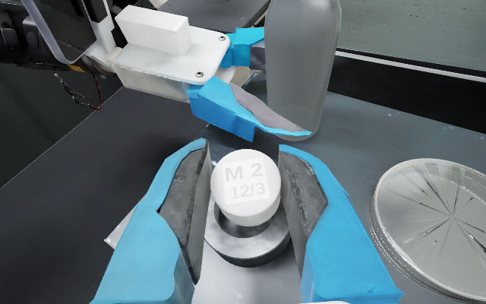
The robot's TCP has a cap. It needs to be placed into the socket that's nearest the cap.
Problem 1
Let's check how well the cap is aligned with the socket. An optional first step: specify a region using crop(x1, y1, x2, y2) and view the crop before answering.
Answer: crop(170, 110, 320, 260)
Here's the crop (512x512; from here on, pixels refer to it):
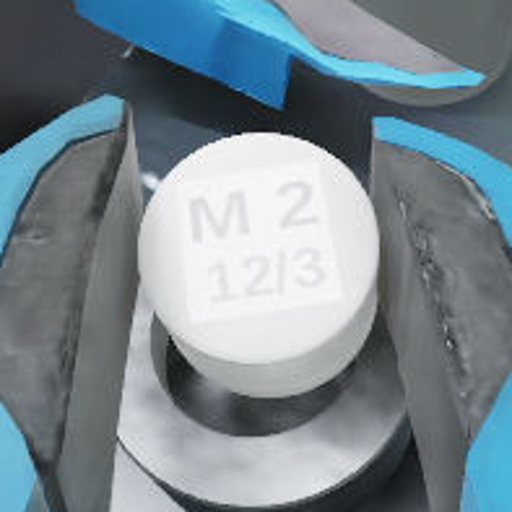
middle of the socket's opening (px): (254, 327)
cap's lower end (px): (269, 285)
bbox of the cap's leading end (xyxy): [163, 187, 377, 397]
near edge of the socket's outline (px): (283, 432)
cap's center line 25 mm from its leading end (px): (257, 243)
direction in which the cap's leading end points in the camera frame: [0.10, 0.45, 0.89]
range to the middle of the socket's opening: 16.3 cm
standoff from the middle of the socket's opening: 13 mm
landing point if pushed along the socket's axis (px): (276, 313)
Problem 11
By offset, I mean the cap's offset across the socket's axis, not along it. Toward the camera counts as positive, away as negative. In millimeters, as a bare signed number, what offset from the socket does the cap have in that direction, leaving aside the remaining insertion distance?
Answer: -2
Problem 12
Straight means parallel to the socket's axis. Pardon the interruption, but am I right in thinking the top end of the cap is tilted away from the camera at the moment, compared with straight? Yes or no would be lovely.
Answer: No
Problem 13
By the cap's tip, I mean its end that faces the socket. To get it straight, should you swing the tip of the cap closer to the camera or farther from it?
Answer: closer
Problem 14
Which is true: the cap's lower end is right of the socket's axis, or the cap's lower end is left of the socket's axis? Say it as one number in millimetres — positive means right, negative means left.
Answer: 5
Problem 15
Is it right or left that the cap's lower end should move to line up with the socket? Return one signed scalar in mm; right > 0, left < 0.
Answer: -5
